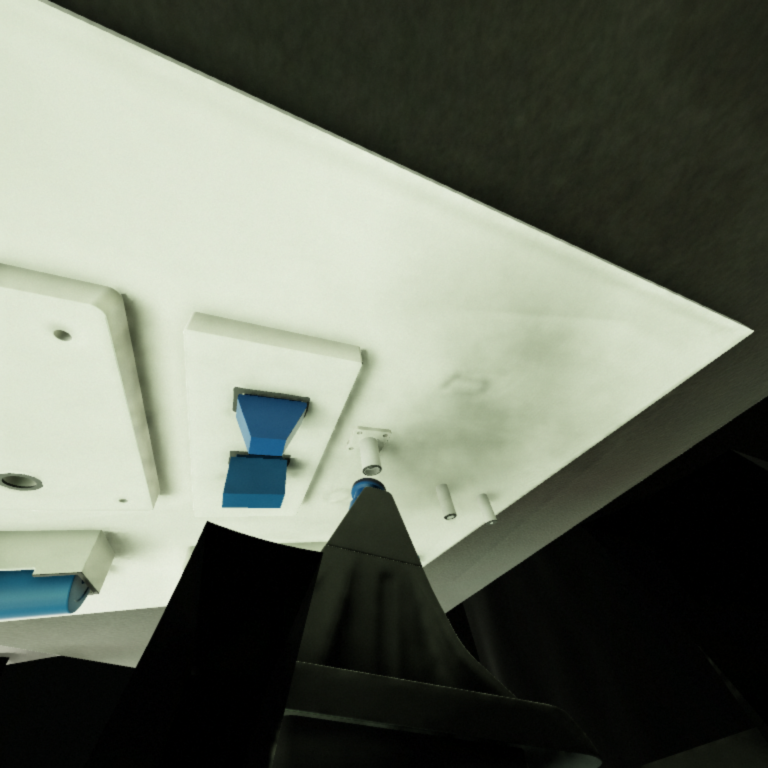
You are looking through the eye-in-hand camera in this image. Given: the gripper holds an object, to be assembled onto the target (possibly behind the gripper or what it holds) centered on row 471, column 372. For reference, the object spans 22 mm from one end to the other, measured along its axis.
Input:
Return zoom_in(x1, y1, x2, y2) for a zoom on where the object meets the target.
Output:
zoom_in(330, 430, 430, 530)
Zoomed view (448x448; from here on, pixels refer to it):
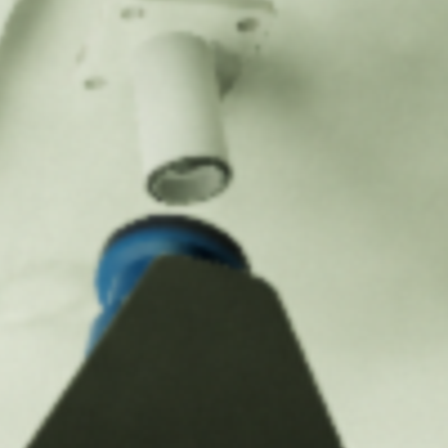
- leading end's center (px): [175, 266]
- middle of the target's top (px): [189, 184]
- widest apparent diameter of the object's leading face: 153 px
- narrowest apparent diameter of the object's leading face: 109 px
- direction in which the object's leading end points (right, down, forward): [0.08, -0.46, 0.88]
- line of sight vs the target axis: 62°
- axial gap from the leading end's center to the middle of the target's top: 6.7 mm
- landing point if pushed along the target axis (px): [167, 201]
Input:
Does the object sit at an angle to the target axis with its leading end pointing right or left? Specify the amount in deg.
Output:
13° right
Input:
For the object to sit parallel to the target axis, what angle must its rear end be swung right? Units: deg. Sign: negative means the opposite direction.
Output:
13
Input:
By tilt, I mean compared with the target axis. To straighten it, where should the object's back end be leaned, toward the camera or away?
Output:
It should be leaned away from the camera.
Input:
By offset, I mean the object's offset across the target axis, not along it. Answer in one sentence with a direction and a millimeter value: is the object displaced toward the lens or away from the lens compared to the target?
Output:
It is displaced 2.6 mm away from the lens.
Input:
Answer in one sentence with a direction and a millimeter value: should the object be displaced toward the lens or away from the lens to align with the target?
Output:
It should be displaced 2.6 mm toward the lens.
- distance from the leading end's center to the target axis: 3.5 mm
